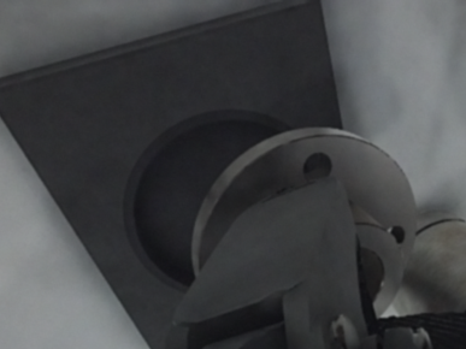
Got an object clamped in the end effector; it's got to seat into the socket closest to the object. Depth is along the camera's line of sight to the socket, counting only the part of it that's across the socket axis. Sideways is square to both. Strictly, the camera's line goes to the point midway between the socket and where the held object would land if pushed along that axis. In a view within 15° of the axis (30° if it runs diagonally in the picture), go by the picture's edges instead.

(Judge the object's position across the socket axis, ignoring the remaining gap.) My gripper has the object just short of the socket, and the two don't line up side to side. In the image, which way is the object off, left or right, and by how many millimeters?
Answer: Right, 13.6 mm
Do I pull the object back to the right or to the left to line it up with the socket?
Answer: left
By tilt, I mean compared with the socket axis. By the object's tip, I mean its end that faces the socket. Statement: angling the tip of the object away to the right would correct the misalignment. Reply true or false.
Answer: true
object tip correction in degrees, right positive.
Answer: 3
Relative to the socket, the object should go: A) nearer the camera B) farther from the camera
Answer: B
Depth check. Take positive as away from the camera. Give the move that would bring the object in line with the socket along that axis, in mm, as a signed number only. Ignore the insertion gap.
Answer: +7.6
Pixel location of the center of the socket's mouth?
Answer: [235, 214]
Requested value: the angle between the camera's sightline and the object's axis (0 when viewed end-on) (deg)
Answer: 35°
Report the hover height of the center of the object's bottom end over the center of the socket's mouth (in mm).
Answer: 46.1 mm
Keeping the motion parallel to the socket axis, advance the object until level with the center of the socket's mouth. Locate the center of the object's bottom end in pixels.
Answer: [259, 175]
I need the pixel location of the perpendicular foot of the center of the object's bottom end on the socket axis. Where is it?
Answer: [275, 290]
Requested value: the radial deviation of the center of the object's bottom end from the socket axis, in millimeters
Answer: 15.6 mm
